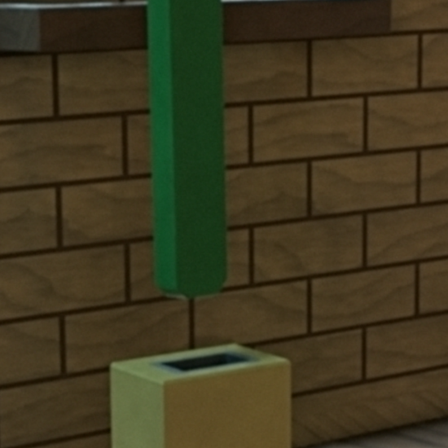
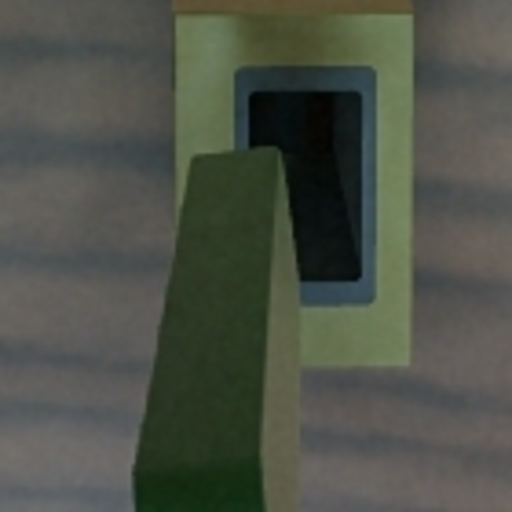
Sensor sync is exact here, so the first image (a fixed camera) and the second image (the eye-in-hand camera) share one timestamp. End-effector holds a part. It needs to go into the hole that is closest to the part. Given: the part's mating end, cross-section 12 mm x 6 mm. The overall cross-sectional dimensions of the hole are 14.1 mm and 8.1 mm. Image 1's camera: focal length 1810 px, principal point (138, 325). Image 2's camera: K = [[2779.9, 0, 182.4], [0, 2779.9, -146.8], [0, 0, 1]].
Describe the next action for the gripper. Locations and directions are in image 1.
Tilt the part's rear end 3° toward the camera, pivoting on its leading end. Twist it 7° clockwise, as seen from its rear end. Shift the part 2.2 mm right and 3.9 mm toward the camera. Then guide it straight in.
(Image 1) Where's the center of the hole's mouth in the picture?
(205, 362)
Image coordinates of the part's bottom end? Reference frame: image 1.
(191, 295)
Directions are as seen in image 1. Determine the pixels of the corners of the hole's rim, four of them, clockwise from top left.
(158, 363), (225, 352), (251, 360), (184, 371)
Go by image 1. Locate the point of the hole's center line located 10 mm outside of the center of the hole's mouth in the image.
(204, 305)
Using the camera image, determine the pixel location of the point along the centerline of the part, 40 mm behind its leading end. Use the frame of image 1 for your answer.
(186, 63)
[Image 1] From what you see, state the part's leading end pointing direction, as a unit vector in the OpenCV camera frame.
[0.03, 0.99, 0.15]
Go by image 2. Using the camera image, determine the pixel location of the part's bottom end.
(246, 228)
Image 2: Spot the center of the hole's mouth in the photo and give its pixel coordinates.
(305, 186)
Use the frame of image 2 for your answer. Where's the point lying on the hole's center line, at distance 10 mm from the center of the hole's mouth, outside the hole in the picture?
(312, 228)
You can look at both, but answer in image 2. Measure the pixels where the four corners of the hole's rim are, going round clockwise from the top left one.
(248, 90), (362, 89), (361, 281), (248, 282)
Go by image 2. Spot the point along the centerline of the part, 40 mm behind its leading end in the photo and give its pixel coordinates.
(227, 436)
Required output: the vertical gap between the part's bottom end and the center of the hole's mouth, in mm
11.0 mm
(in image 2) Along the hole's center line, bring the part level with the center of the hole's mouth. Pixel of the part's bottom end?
(242, 182)
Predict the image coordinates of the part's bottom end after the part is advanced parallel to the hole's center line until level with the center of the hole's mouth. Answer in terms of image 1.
(192, 357)
